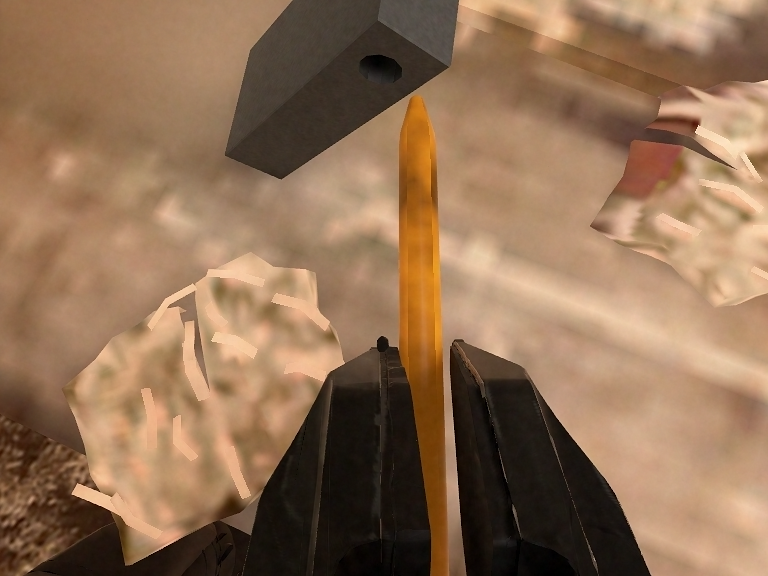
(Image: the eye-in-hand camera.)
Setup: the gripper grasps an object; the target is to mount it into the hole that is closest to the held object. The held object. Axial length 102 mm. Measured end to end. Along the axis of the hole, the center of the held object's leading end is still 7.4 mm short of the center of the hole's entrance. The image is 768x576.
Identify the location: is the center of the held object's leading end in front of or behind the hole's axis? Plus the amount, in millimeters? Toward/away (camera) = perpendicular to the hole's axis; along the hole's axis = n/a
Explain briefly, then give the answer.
Leading end at [416, 97], hole at [380, 69]
Gap along the axis ≈ 7.4 mm
Pushed straight in, it lands at [420, 68]
Its miss has a component of 8.1 px toward the viewer
Scale that way ≈ 2.94 px/mm
Offset = 8.1 / 2.94 = 2.8 mm
Answer: In front, 2.8 mm

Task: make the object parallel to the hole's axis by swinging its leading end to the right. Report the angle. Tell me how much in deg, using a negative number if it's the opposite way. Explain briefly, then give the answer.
Leading end at [416, 97]
50 mm back along its center line: [420, 321]
If it were straight, that would be at [384, 322]
The difference has a component of 34.1 px to the right
At about 5.33 px/mm, that's 34.1 / 5.33 = 6.4 mm
Its back end leans asin(6.4 / 50) = 7° that way, so its leading end points to the left
Answer: +7

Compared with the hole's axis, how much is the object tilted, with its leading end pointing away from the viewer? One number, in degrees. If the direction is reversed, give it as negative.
+4

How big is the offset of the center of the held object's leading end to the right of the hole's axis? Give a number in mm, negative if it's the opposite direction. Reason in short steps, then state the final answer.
Leading end at [416, 97], hole at [380, 69]
Gap along the axis ≈ 7.4 mm
Pushed straight in, it lands at [420, 68]
Its miss has a component of 39.6 px to the right
Scale that way ≈ 4.55 px/mm
Offset = 39.6 / 4.55 = 8.7 mm
Answer: +8.7
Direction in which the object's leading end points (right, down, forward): [0.01, -0.94, 0.34]
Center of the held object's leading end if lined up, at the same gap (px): [375, 98]
